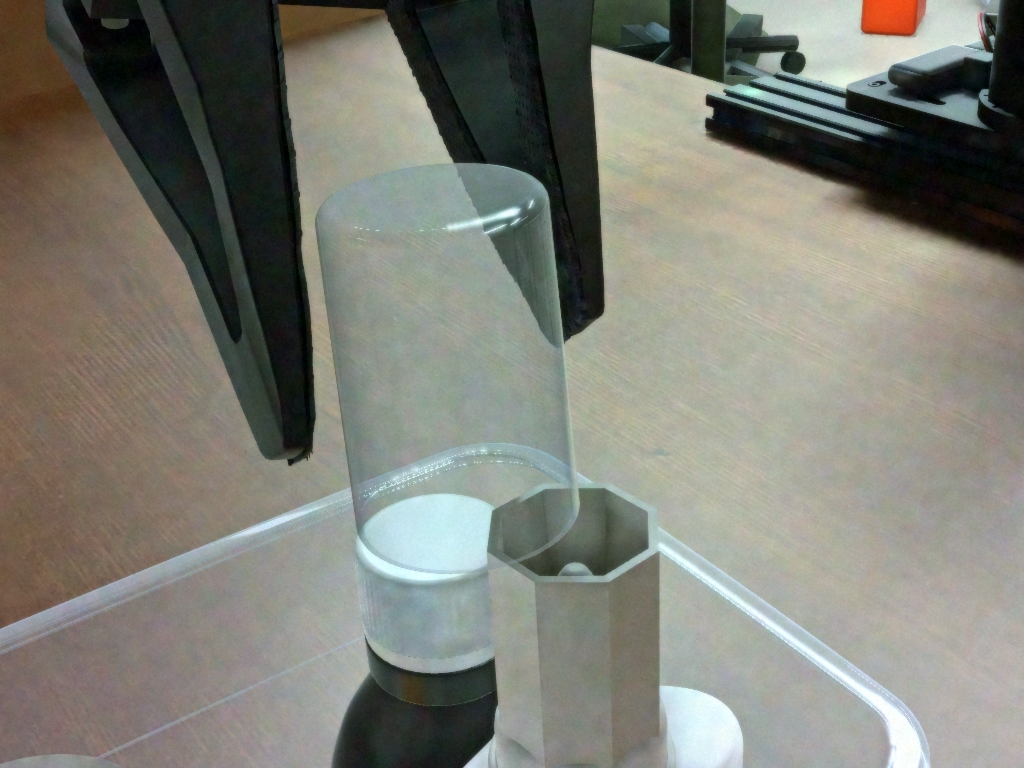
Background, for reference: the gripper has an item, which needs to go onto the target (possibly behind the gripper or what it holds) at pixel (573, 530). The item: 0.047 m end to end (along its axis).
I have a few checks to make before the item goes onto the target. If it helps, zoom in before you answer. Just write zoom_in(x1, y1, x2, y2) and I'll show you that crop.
zoom_in(210, 80, 760, 630)
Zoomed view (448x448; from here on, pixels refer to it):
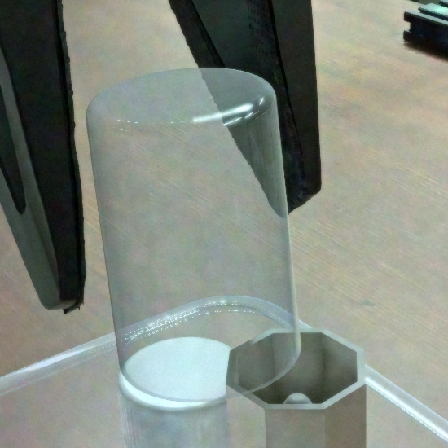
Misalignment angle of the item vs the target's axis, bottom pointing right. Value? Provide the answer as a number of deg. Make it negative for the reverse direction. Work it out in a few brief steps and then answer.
Bottom at [210, 351]
30 mm back along its center line: [191, 192]
If it were straight, that would be at [197, 197]
The difference has a component of 6.3 px left
At about 6.21 px/mm, that's 6.3 / 6.21 = 1.0 mm
Its upper end leans asin(1.0 / 30) = 2° that way, so its bottom points right
Answer: 2
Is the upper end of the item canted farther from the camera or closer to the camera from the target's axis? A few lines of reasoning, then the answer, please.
If it were straight, the item would be seen about 55° from end-on
It's seen about 59° from end-on
Its upper end leans 59 - 55 = 4° farther from the camera, so its bottom points closer to the camera
Answer: farther
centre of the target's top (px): [296, 366]
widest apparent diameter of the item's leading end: 182 px
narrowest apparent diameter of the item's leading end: 94 px
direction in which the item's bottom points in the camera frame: [0.09, 0.90, 0.44]
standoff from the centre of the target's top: 4.6 mm
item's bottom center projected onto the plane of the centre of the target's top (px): [211, 373]
